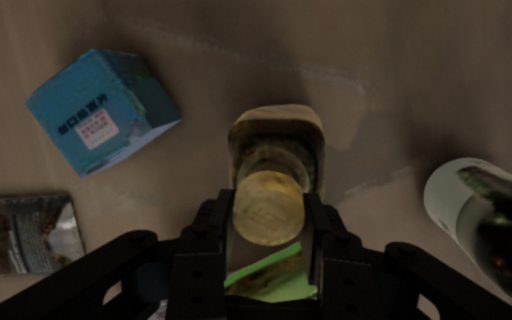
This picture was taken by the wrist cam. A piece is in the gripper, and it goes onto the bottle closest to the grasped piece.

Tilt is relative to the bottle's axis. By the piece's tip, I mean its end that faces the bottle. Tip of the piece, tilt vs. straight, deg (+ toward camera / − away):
14°
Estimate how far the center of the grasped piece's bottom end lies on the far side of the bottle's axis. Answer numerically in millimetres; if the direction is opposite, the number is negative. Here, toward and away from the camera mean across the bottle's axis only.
0.3
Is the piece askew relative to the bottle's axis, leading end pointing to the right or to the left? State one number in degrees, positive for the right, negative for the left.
-9
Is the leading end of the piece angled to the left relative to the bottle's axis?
yes
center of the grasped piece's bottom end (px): x=269, y=198
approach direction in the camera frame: [0.11, -0.22, 0.97]
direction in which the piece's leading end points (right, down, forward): [0.01, -0.47, 0.88]
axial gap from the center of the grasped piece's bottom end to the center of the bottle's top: 6.6 mm
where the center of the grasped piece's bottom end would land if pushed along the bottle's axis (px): x=270, y=194
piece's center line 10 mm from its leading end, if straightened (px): x=267, y=206
